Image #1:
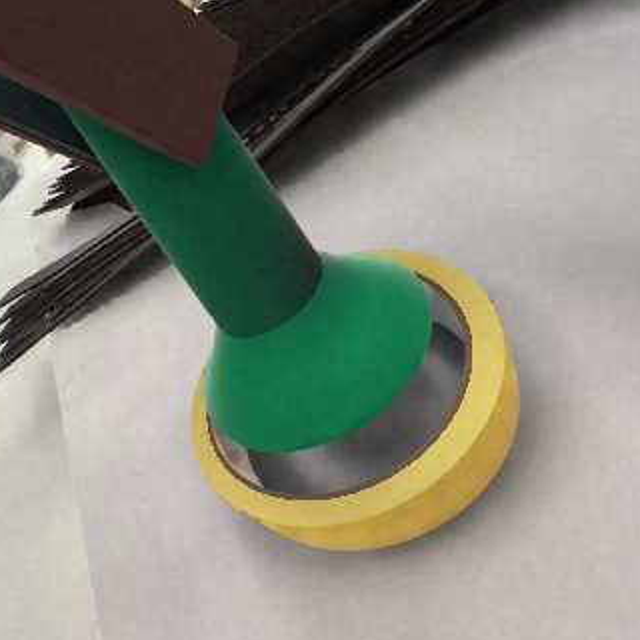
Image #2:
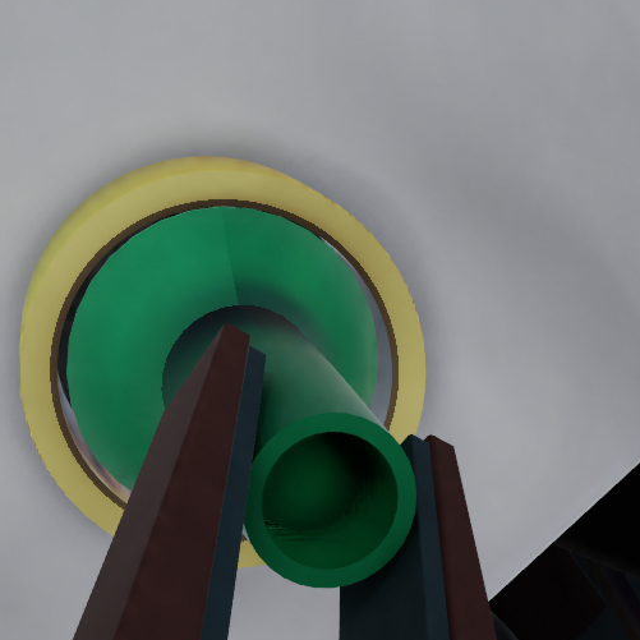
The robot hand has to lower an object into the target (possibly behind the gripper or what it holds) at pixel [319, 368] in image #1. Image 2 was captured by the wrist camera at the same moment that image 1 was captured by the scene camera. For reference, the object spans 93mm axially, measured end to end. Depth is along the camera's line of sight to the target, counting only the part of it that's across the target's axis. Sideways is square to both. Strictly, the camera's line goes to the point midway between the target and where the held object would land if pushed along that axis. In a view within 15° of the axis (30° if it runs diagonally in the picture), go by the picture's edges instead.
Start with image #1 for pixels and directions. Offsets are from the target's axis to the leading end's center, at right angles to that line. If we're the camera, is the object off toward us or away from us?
away from us

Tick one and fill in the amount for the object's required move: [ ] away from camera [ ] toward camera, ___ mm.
Toward camera, 4.5 mm

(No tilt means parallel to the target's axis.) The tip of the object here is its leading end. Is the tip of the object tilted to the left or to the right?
The tip is tilted to the left.

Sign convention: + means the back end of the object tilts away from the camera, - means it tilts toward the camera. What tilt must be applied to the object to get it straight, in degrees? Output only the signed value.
-1.7
